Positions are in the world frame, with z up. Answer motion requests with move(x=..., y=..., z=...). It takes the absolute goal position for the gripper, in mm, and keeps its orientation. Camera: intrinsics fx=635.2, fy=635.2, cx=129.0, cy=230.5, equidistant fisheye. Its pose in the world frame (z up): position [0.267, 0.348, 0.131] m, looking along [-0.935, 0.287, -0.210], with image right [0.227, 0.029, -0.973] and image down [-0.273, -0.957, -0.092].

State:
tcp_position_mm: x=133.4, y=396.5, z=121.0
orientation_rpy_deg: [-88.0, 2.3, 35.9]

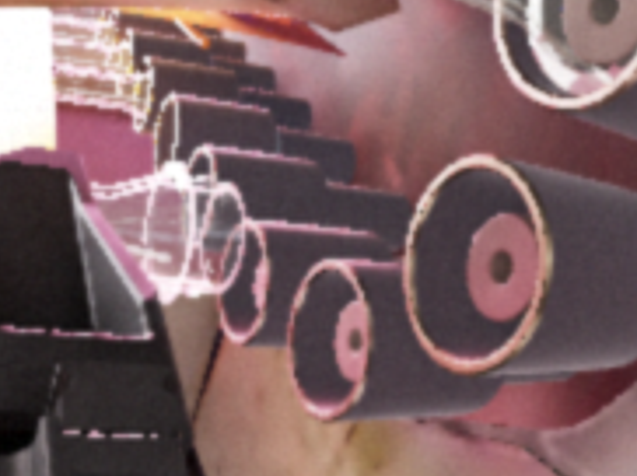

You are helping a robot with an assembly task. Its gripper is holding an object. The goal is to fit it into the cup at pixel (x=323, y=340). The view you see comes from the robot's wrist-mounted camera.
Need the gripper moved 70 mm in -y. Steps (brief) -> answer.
Now at x=133.4, y=396.5, z=121.0
Move by x=0.0, y=-70.0, z=0.0
x: 133.4 + 0.0 = 133.4
y: 396.5 - 70.0 = 326.5
z: 121.0 + 0.0 = 121.0
Answer: move(x=133.4, y=326.5, z=121.0)

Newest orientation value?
[-88.0, 2.3, 35.9]
